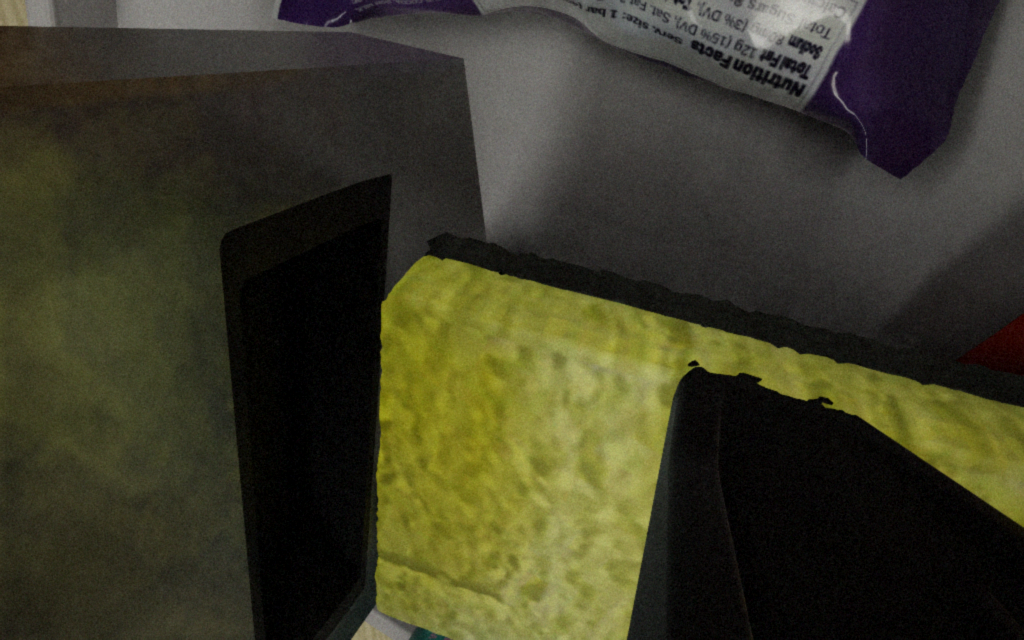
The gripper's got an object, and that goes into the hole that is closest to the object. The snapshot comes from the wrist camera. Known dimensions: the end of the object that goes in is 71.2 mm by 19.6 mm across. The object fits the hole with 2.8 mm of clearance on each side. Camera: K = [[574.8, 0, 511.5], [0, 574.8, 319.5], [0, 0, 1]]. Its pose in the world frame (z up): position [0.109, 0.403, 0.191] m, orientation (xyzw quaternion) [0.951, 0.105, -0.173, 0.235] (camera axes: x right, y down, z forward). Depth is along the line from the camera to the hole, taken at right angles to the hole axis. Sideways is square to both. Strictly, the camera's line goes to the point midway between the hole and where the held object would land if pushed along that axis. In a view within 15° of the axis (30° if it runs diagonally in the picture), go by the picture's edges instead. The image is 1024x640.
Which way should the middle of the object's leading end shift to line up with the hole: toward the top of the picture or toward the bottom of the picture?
Down
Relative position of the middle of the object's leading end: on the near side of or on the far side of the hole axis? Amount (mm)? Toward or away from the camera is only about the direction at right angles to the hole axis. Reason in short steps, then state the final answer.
Leading end at [393, 440], hole at [320, 479]
Gap along the axis ≈ 4.5 mm
Pushed straight in, it lands at [370, 430]
Its miss has a component of 21.9 px to the far side
Scale that way ≈ 2.64 px/mm
Offset = 21.9 / 2.64 = 8.3 mm
So: Far side, 8.3 mm
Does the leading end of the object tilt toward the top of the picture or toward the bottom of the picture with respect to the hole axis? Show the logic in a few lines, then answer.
Leading end at [393, 440]
30 mm back along its center line: [568, 494]
If it were straight, that would be at [561, 514]
The difference has a component of 21.3 px toward the top of the picture
At about 6.62 px/mm, that's 21.3 / 6.62 = 3.2 mm
Its rear end leans asin(3.2 / 30) = 6° that way, so its leading end points toward the bottom of the picture
So: Down
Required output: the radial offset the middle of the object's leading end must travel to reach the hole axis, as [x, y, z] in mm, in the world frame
[0.0, 0.0, 12.9]
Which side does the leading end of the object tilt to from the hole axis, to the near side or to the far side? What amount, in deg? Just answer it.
Near side, 5°
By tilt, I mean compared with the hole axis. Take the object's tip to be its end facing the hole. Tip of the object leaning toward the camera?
Yes
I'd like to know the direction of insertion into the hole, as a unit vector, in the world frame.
[-1.00, 0.05, 0.00]
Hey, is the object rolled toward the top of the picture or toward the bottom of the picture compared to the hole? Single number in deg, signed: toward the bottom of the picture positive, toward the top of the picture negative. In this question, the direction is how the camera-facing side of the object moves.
4
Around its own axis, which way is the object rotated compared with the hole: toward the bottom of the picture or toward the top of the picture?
Down
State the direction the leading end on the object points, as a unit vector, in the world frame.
[-0.99, 0.04, 0.13]
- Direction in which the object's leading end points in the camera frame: [-0.95, -0.26, 0.15]
